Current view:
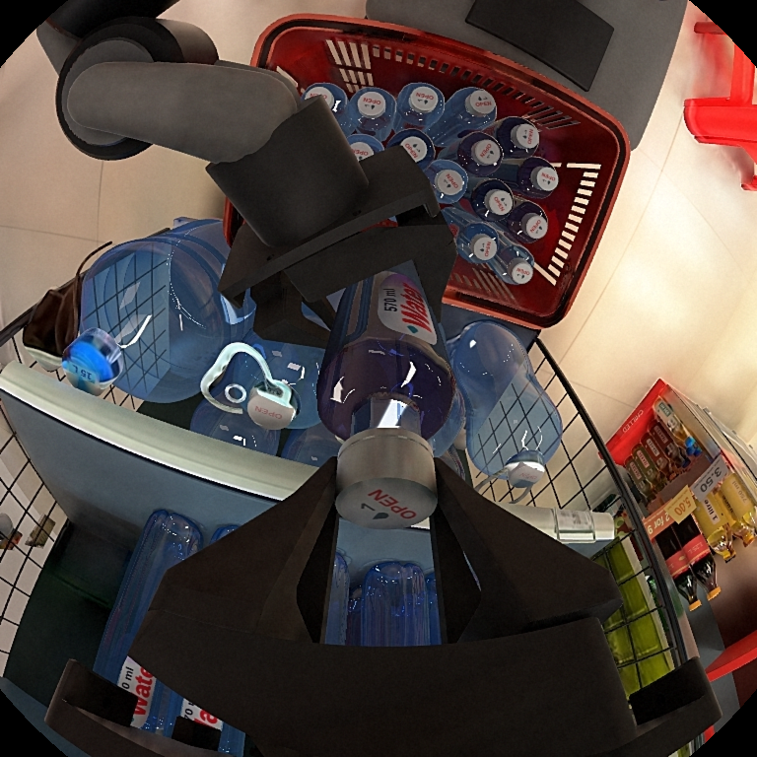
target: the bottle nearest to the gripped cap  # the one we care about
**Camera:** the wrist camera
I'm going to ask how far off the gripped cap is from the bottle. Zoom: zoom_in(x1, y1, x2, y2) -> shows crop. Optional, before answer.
zoom_in(310, 390, 450, 530)
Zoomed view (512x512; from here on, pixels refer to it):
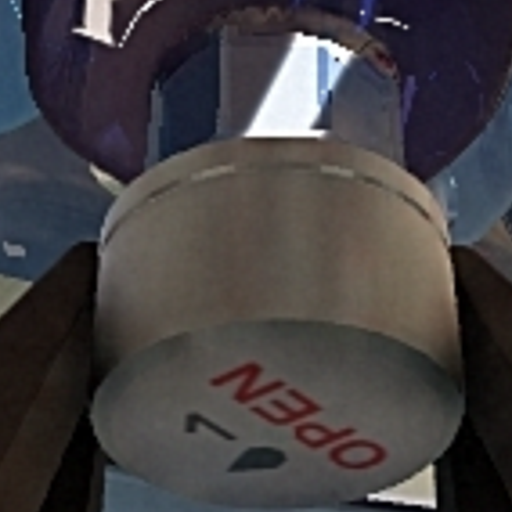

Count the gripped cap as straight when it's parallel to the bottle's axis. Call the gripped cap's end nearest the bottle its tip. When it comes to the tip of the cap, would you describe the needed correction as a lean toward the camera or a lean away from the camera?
Away

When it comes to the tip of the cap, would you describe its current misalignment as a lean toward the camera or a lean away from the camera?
Toward
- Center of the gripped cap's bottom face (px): [274, 253]
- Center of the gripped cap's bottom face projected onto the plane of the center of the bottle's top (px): [274, 210]
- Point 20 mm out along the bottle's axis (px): [277, 394]
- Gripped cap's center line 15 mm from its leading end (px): [276, 387]

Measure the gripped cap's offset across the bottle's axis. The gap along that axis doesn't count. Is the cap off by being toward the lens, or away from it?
Toward the lens, 2.0 mm.

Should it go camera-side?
No.

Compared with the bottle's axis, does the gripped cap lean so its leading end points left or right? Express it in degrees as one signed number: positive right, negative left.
0
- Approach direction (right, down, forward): [0.01, -0.58, 0.82]
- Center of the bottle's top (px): [276, 224]
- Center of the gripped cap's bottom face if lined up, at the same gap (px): [276, 267]
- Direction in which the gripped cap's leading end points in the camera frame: [0.00, -0.60, 0.80]
